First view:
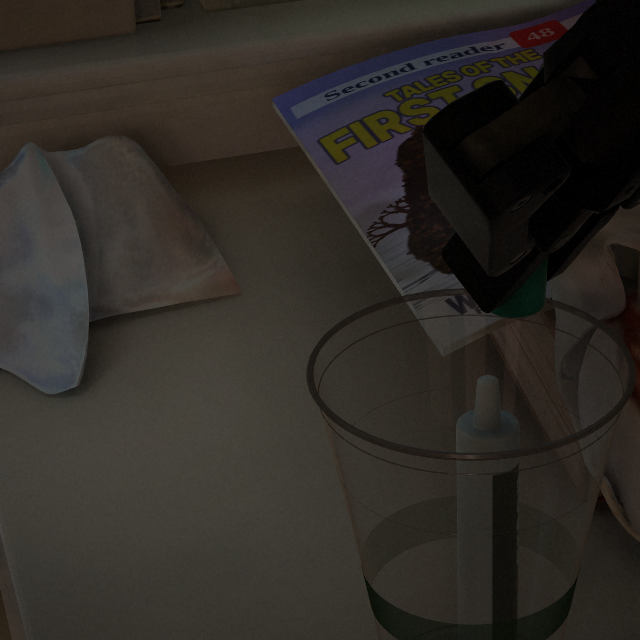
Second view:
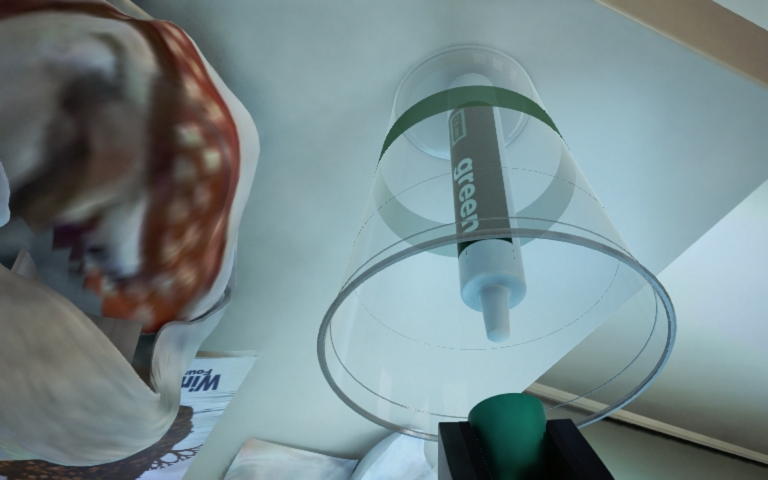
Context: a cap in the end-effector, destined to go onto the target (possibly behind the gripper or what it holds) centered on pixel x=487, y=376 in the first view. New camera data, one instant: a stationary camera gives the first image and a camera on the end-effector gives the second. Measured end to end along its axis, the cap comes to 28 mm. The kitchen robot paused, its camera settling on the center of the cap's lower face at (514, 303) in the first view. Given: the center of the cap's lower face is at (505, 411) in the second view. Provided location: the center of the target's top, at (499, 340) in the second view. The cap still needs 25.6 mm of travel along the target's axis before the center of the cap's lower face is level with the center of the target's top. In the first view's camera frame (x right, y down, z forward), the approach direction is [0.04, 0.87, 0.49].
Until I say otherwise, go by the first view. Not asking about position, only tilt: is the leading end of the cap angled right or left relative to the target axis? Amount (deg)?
right, 1 degree
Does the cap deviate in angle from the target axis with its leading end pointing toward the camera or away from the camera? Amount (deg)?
toward, 1 degree
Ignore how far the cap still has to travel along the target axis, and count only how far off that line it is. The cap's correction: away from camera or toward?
Away from the camera.
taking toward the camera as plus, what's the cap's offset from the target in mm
+3.8 mm
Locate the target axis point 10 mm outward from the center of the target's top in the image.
(487, 345)
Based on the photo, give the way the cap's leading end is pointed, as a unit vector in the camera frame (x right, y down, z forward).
[0.06, 0.88, 0.47]
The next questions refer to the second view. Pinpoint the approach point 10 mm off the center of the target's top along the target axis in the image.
(503, 372)
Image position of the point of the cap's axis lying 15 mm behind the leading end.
(512, 474)
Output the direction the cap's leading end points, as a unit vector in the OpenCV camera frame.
[0.01, -0.74, 0.68]
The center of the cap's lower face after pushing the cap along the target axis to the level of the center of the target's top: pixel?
(494, 321)
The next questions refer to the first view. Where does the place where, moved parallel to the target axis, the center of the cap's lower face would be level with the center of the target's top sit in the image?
(513, 383)
